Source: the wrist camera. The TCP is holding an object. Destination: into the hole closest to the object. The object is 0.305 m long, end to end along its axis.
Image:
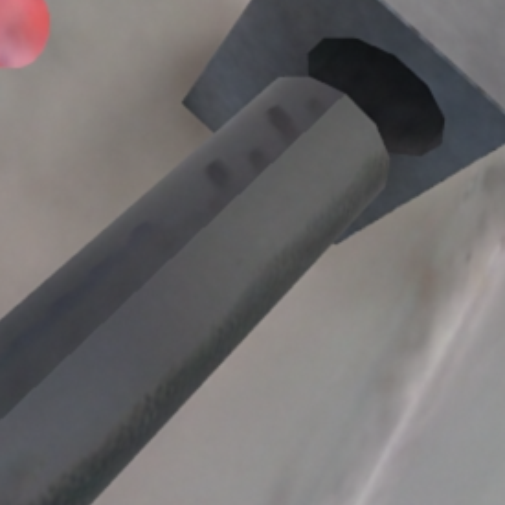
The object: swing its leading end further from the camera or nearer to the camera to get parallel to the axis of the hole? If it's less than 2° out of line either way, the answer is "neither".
nearer
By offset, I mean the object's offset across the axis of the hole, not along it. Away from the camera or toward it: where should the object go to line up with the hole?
Toward it
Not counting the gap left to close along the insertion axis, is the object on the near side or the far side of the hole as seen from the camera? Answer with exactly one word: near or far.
far
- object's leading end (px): (323, 137)
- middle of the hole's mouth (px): (373, 98)
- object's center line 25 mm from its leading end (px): (265, 195)
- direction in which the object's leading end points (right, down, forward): [0.63, -0.55, 0.55]
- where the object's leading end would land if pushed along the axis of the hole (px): (359, 96)
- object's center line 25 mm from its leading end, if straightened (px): (265, 204)
